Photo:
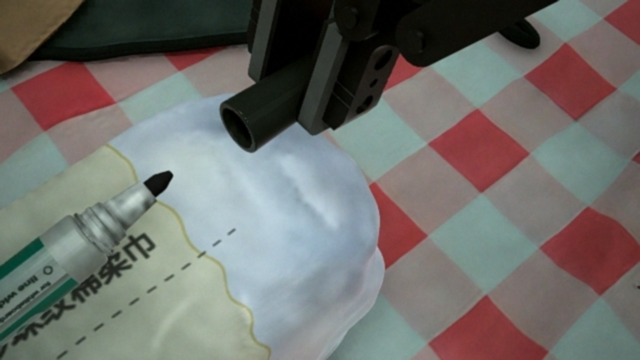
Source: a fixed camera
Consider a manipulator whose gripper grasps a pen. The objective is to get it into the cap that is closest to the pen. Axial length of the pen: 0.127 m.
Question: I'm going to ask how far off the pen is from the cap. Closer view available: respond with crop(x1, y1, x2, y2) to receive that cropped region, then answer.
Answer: crop(50, 20, 320, 290)
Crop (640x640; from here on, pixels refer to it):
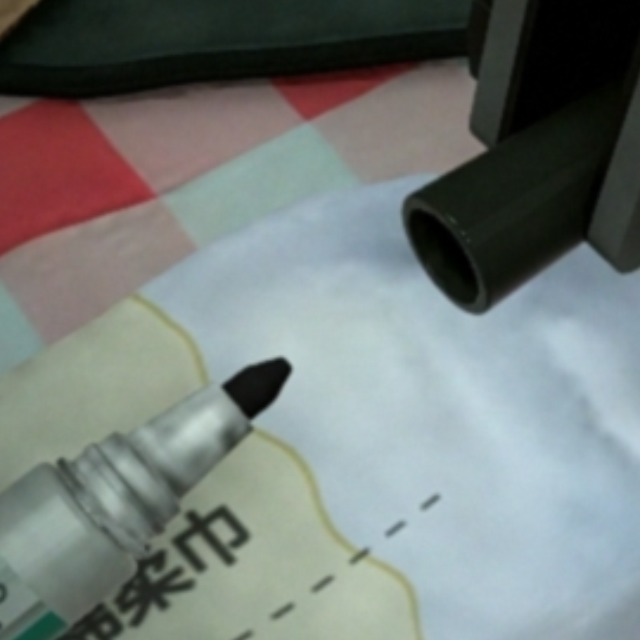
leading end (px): (288, 362)
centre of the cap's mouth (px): (443, 256)
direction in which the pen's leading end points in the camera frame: [0.74, -0.63, 0.24]
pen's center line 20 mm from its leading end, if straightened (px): (134, 462)
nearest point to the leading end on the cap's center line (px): (288, 356)
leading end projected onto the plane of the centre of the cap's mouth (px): (441, 262)
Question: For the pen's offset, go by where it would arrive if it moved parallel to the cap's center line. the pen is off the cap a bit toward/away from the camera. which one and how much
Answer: away, 1.5 mm
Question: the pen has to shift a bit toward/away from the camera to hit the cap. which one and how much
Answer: toward, 1.5 mm
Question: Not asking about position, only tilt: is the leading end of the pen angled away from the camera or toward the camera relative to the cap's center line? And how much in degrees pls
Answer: toward, 10°
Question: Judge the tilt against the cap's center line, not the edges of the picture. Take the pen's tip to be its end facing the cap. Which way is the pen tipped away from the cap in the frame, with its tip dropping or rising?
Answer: rising
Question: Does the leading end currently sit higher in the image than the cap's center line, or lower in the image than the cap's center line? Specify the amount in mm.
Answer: lower, 0.5 mm
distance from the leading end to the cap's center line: 1.6 mm
